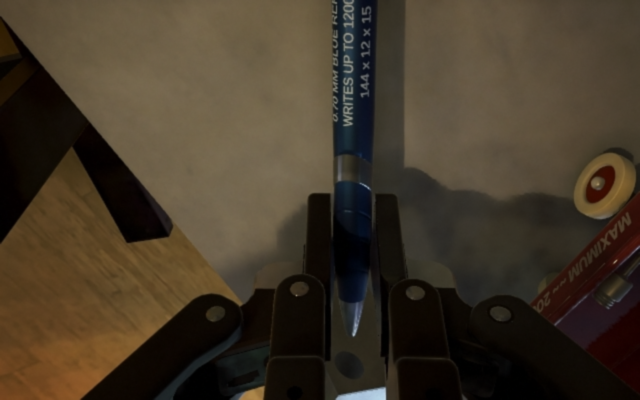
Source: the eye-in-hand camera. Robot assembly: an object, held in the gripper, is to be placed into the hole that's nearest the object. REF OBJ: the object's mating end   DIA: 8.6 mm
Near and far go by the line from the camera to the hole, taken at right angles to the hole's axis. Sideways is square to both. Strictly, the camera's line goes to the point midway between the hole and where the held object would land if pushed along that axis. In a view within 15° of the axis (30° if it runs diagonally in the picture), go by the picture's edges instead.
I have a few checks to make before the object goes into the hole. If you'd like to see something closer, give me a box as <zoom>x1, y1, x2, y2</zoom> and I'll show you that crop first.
<zoom>270, 210, 460, 400</zoom>
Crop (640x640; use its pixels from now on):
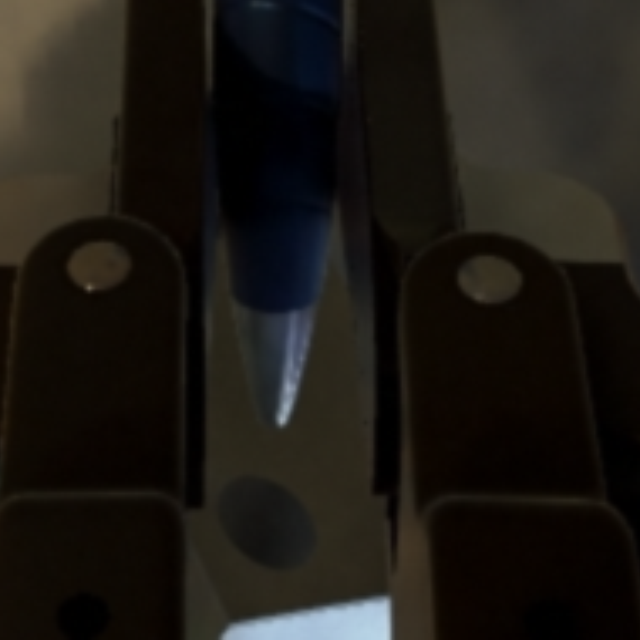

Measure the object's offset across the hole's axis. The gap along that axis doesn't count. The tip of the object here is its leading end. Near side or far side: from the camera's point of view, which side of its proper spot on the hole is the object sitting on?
Far side

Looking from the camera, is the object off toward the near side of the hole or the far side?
Far side

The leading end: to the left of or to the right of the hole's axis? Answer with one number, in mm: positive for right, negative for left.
-5.1

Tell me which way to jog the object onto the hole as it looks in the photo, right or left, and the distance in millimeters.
Right, 5.1 millimeters

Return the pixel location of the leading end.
[273, 419]

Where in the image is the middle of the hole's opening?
[267, 522]

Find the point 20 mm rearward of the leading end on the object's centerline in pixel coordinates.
[275, 240]

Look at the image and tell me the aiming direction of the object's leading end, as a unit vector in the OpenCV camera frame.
[0.01, 0.89, 0.45]

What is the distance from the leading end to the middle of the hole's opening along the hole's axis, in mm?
7.8

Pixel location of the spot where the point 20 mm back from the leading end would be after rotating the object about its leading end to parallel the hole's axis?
[373, 278]

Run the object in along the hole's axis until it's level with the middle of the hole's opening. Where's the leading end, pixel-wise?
[237, 470]

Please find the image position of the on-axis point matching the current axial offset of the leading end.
[304, 472]
